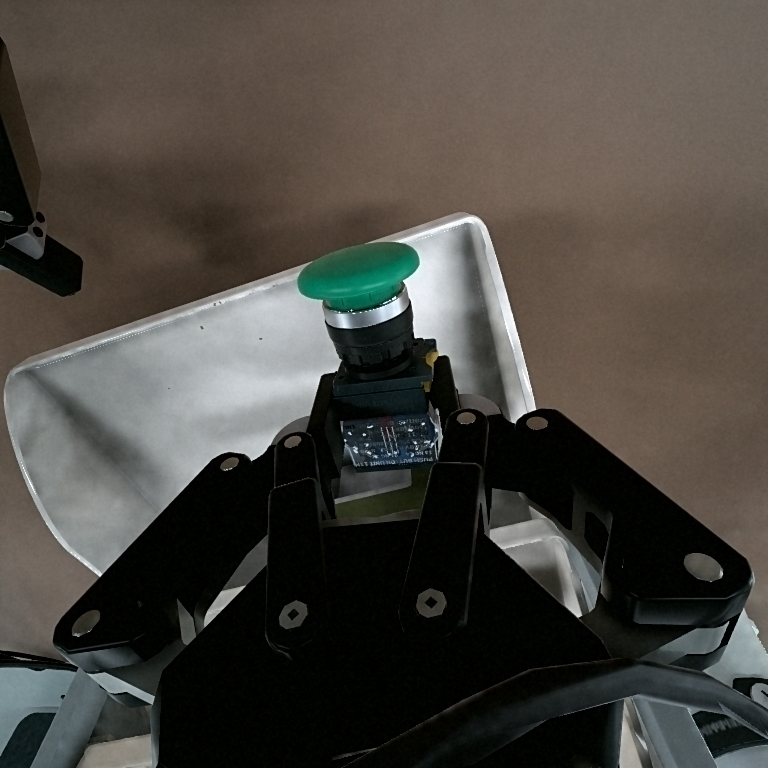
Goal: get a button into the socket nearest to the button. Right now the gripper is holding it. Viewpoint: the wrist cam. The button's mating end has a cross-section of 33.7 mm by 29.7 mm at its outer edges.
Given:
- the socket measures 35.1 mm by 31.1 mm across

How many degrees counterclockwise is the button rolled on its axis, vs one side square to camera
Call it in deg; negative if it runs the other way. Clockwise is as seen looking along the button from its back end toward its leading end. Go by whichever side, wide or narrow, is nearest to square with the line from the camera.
-13

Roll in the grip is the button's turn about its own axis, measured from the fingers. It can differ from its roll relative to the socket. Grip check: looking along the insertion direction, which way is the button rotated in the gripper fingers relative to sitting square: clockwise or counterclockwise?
Clockwise

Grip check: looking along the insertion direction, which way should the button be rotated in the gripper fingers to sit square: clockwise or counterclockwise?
Counterclockwise

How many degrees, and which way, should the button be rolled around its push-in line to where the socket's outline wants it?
5° counterclockwise.

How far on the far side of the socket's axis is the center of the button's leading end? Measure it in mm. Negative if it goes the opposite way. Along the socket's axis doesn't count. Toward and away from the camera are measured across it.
-12.1

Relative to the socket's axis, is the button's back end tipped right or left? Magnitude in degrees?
right, 8°

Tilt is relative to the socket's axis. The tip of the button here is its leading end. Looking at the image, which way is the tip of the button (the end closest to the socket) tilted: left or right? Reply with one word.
left

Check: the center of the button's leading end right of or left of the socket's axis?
right

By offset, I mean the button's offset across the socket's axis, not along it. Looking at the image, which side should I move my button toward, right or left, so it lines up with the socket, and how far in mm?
Left, 16.9 mm

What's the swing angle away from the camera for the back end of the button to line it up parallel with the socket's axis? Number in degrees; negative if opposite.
-1

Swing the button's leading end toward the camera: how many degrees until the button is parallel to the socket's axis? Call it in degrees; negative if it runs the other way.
-1
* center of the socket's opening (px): (365, 465)
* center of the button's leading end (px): (399, 445)
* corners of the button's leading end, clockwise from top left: (367, 426), (439, 419), (438, 467), (356, 473)
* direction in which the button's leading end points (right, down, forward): [0.20, 0.83, 0.51]
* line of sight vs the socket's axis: 49°
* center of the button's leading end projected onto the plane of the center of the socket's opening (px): (408, 464)
